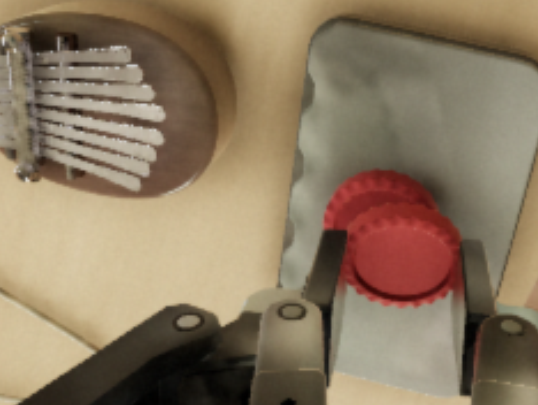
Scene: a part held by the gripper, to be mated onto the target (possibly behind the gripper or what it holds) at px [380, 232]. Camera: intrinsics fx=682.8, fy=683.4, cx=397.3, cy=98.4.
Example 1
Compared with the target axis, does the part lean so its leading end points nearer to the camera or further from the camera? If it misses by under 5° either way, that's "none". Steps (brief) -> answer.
If it were straight, the part would be seen about 32° from end-on
It's seen about 44° from end-on
Its back end leans 44 - 32 = 12° further from the camera, so its leading end points nearer to the camera
Answer: Nearer
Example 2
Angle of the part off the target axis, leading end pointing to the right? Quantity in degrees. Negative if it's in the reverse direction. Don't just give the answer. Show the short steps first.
Leading end at x=402, y=248
10 mm back along its center line: x=401, y=276
If it were straight, that would be at x=398, y=269
The difference has a component of 4.4 px to the right
At about 4.04 px/mm, that's 4.4 / 4.04 = 1.1 mm
Its back end leans asin(1.1 / 10) = 6° that way, so its leading end points to the left
Answer: -6
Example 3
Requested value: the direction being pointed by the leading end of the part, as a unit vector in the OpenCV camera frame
[0.04, -0.53, 0.85]
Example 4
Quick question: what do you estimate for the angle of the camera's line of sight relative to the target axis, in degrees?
31°
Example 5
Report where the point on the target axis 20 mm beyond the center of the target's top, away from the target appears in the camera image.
x=369, y=275
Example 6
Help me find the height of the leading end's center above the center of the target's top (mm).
5.5 mm
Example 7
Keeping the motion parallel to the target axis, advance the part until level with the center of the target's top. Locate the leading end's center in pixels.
x=405, y=237
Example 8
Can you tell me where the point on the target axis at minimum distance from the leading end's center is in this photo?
x=377, y=243
